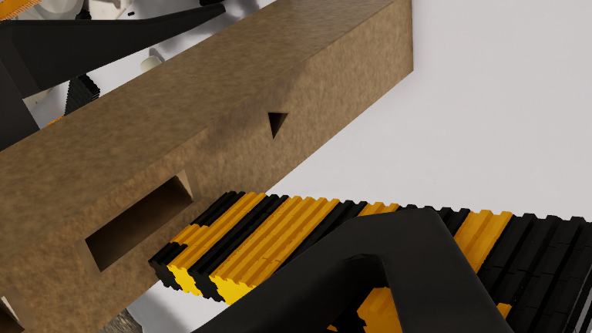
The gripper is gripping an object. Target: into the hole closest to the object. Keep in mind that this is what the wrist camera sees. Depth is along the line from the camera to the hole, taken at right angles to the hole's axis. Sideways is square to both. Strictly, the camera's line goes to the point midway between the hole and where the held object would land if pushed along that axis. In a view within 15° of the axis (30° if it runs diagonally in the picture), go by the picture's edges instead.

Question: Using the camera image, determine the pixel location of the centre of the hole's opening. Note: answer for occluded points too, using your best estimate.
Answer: (143, 218)
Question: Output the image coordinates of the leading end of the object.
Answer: (195, 236)
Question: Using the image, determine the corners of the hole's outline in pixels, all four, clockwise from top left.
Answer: (84, 239), (184, 168), (194, 201), (100, 273)
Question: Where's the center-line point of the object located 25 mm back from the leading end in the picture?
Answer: (280, 251)
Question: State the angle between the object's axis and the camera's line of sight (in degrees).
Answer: 38
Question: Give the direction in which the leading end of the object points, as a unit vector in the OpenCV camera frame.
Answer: [-0.72, -0.02, 0.69]
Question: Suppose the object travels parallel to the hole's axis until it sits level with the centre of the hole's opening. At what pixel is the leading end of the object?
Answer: (174, 226)
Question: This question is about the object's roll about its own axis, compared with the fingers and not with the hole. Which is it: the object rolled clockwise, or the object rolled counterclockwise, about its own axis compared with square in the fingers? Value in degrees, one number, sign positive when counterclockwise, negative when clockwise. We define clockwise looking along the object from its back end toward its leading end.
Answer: 2
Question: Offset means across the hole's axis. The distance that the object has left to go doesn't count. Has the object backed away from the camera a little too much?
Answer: Yes
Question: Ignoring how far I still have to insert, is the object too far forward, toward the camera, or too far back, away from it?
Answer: It's too far back.
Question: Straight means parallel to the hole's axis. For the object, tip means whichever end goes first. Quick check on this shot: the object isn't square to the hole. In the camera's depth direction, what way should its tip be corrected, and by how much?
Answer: Toward the camera, 12°
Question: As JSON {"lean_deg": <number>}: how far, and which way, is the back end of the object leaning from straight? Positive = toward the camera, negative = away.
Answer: {"lean_deg": 12}
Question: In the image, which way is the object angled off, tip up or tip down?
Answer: Tip down
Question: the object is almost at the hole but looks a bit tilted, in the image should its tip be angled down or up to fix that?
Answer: its tip should be angled up.
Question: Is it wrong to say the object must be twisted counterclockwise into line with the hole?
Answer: Yes
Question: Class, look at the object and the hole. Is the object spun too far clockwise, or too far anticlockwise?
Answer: anticlockwise
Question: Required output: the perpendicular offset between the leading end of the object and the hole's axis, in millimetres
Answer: 8.9
